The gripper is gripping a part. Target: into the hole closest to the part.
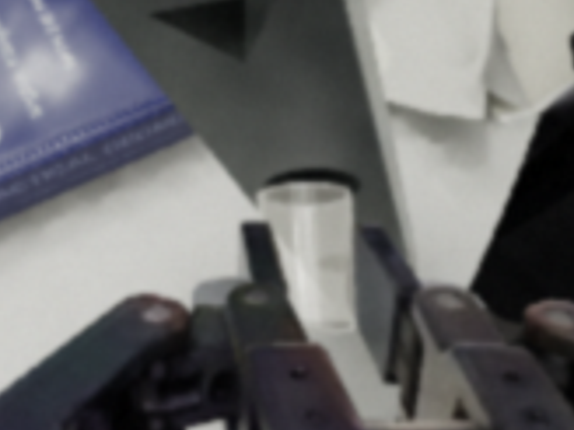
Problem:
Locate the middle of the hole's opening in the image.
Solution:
(311, 187)
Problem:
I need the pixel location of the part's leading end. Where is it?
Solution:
(303, 194)
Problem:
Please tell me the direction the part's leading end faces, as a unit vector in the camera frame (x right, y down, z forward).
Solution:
[0.01, -0.94, 0.33]
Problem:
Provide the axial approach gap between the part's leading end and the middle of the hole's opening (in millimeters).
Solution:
2.0 mm
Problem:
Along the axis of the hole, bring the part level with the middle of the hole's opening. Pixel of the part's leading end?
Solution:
(303, 187)
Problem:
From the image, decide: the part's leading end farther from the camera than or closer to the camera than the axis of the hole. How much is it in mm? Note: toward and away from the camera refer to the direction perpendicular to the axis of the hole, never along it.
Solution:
Unclear from this view: probably between 8.0 mm closer and 3.0 mm farther. A closer look or another angle would help.
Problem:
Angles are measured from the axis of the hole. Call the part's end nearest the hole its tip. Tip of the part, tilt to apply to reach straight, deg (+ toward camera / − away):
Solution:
-6°
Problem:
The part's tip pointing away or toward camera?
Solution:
toward
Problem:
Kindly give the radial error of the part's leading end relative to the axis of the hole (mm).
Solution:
2.1 mm
